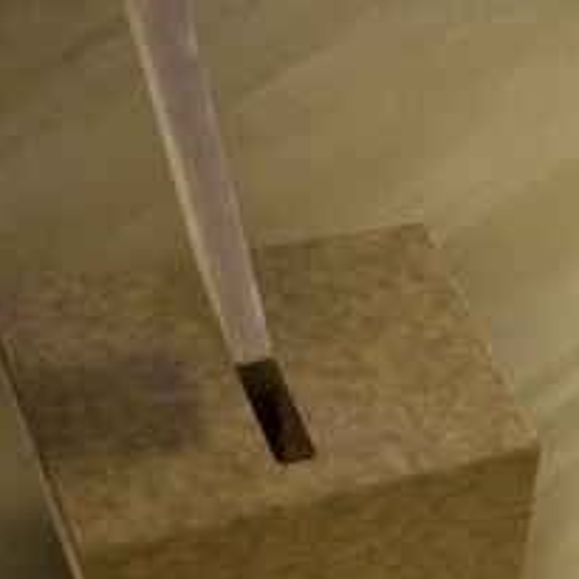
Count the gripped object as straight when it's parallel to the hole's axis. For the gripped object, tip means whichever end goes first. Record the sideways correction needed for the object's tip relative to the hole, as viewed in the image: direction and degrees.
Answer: Left, 5°

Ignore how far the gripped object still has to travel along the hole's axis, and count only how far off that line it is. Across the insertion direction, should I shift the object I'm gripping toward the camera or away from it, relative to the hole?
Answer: I should shift it toward the camera.

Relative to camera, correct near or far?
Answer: Near

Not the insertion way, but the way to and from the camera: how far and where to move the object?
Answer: 2.4 mm closer to the camera

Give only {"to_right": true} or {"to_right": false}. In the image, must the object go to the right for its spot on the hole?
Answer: {"to_right": true}

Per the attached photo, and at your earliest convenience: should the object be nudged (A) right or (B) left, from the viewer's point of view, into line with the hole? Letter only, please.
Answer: A
